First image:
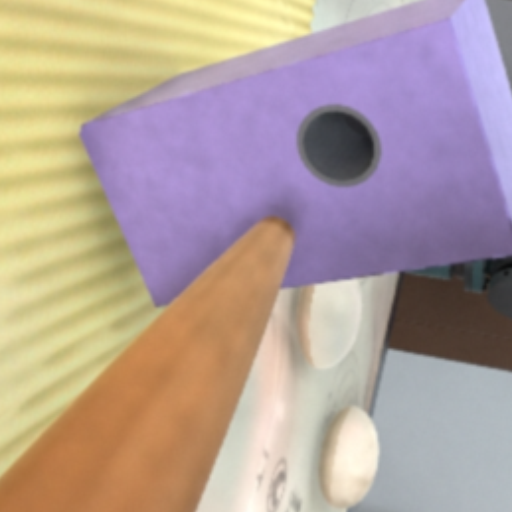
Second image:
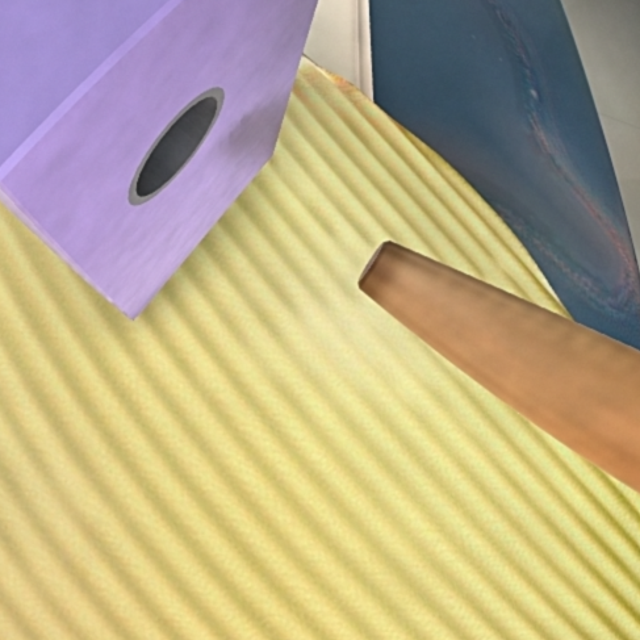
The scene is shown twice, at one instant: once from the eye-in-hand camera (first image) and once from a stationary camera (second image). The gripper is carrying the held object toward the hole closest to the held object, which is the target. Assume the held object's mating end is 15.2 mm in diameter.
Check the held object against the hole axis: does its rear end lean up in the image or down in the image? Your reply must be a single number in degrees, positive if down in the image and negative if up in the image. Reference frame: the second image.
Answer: -4.4

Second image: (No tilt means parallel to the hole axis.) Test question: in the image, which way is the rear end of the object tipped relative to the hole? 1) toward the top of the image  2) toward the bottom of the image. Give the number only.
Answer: 1
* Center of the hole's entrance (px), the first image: [338, 146]
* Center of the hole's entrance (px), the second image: [177, 147]

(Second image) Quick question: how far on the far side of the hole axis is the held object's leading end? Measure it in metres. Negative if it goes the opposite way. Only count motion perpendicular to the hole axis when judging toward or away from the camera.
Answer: 0.0060

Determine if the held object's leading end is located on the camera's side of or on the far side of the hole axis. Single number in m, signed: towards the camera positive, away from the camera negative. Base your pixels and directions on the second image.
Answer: -0.0060

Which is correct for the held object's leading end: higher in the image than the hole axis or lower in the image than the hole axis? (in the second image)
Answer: Higher
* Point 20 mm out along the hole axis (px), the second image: [295, 239]
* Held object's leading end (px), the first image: [276, 232]
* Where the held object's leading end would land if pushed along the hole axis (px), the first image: [327, 171]

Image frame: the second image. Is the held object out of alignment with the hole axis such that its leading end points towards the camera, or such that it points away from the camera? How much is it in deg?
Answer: Towards, 0.8 degrees
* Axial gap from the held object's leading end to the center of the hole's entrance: 0.0301 m
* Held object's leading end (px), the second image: [370, 262]
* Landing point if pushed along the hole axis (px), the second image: [202, 134]
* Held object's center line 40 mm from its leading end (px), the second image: [592, 393]
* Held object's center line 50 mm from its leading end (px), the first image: [137, 447]
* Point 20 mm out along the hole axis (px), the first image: [307, 182]

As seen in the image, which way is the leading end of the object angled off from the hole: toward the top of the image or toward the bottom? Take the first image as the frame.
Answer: top

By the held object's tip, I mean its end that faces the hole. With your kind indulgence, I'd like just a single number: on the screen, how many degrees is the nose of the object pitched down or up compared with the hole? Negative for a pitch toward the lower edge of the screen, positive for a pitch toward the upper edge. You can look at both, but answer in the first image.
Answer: +4.0°

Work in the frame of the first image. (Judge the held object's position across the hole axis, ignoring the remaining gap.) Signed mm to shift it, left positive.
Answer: -2.7 mm

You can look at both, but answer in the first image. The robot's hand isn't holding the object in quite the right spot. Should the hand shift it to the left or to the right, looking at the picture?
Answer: It should shift it to the right.
